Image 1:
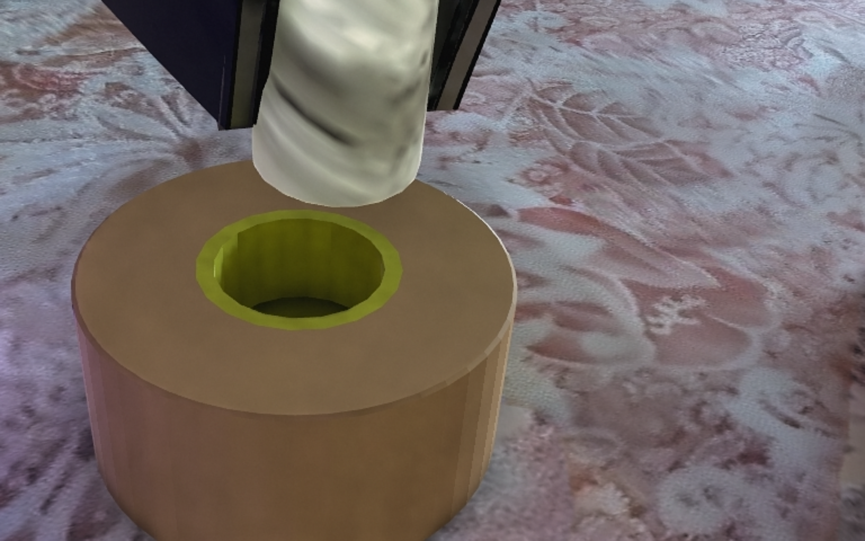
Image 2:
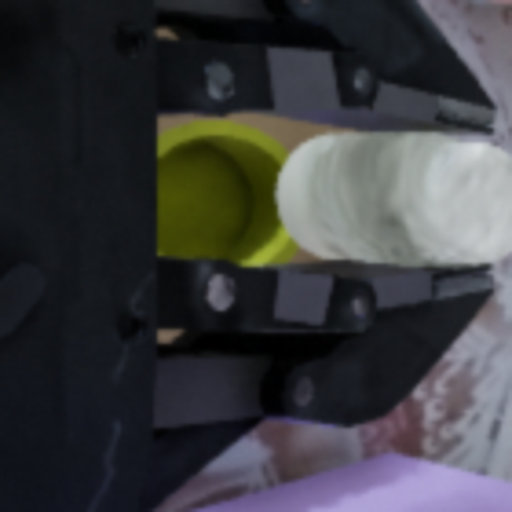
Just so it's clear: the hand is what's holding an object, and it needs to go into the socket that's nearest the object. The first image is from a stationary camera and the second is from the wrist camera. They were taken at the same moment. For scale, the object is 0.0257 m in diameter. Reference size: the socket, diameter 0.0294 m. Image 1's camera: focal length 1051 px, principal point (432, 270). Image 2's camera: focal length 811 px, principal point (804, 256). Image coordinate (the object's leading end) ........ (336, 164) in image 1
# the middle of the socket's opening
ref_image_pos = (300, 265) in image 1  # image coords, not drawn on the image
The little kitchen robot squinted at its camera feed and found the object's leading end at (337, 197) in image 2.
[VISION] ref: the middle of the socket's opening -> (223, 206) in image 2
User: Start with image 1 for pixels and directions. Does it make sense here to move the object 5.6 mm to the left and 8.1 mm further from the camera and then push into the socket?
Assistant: Yes. It's already straight, so go ahead.
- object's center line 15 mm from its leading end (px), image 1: (341, 77)
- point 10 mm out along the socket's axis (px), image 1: (300, 217)
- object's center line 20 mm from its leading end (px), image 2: (401, 200)
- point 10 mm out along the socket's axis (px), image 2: (248, 208)
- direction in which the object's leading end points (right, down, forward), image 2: [-0.88, -0.06, 0.47]
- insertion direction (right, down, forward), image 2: [-0.87, -0.07, 0.50]
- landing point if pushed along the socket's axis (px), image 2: (271, 192)
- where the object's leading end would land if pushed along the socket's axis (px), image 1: (332, 293)
